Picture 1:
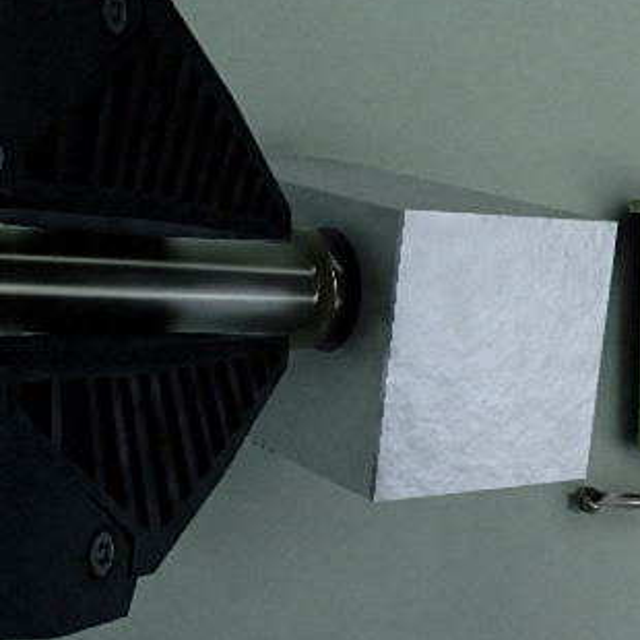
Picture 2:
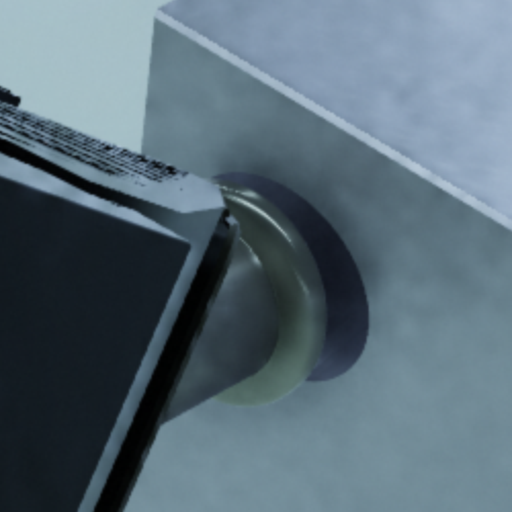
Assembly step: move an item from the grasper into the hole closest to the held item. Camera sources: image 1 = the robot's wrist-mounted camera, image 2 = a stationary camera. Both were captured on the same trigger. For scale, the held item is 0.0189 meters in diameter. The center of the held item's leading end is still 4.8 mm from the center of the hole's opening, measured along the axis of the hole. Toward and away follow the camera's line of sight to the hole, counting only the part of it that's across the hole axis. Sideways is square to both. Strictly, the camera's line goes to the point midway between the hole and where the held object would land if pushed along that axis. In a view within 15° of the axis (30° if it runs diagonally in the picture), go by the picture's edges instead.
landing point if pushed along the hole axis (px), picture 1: (332, 289)

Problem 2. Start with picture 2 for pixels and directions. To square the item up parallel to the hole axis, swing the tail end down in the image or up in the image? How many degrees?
down, 8 degrees
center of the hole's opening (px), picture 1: (326, 289)
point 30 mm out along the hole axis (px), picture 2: (15, 474)
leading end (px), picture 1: (304, 288)
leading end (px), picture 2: (236, 290)
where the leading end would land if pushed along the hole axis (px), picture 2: (272, 263)
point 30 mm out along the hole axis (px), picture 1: (135, 287)

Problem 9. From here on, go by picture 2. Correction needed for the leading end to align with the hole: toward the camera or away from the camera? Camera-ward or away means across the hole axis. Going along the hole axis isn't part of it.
away

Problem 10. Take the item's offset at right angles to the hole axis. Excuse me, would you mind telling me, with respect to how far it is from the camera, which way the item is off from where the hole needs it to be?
Too near the camera
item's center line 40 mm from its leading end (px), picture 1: (60, 282)
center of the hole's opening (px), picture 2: (272, 280)

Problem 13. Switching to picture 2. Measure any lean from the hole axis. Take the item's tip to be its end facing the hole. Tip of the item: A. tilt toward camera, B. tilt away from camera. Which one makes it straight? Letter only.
A

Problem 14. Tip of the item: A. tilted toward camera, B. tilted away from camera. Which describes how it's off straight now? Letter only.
B
